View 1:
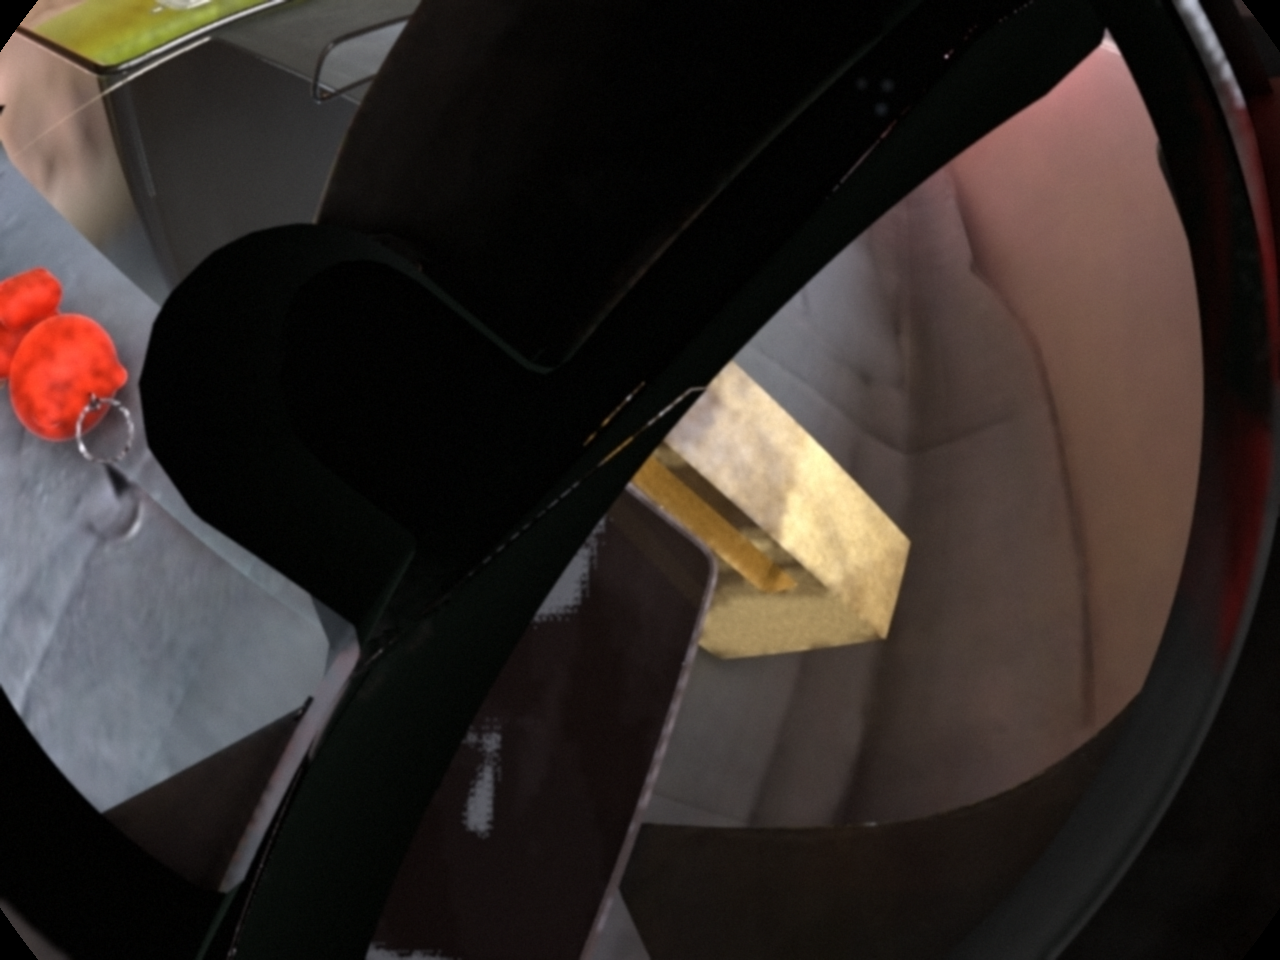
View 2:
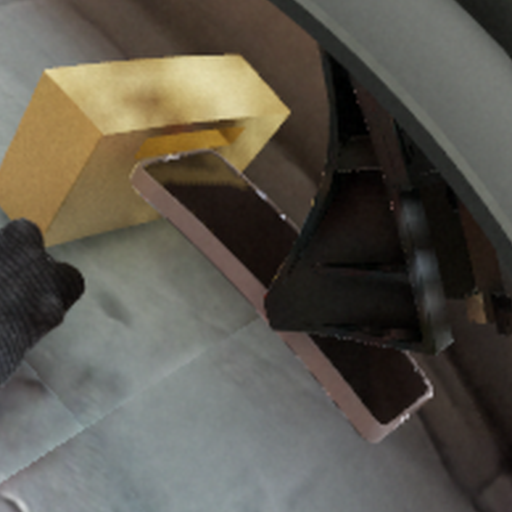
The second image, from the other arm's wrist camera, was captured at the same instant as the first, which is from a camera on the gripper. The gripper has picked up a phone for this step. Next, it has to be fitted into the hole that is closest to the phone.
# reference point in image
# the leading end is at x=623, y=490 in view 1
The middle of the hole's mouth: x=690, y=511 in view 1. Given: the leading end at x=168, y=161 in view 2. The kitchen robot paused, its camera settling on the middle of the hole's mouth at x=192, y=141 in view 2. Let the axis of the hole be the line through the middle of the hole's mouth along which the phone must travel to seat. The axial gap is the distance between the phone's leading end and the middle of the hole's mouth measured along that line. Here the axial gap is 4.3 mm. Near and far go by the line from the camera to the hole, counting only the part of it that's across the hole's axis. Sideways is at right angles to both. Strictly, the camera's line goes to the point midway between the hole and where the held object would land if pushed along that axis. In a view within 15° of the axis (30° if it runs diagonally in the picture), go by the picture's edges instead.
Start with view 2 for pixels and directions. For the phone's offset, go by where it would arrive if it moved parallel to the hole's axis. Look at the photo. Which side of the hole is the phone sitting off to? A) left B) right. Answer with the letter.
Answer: A
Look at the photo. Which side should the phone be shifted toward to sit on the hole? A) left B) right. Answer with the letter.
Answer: B
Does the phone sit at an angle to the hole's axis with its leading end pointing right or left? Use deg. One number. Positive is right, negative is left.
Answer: -11
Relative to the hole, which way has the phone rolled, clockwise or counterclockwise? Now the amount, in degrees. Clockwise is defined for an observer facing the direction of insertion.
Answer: 6° clockwise
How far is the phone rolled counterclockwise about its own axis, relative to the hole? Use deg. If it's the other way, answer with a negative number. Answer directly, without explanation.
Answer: -6
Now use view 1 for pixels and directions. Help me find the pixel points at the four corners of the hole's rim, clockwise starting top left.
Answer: x=597, y=409, x=799, y=585, x=765, y=594, x=575, y=433
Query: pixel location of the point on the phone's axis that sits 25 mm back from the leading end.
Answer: x=587, y=568
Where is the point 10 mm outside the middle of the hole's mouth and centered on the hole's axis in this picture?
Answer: x=673, y=540
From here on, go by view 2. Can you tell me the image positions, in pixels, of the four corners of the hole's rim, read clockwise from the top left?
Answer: x=146, y=138, x=246, y=126, x=232, y=144, x=132, y=159
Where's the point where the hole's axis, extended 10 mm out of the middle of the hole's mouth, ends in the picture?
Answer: x=206, y=158
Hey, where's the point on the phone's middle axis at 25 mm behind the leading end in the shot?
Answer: x=212, y=200
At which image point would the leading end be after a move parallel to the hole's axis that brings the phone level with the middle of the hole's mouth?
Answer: x=162, y=153
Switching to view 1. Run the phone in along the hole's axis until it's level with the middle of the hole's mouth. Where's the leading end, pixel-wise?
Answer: x=631, y=478
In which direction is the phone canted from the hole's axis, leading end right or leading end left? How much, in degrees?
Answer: 9° left
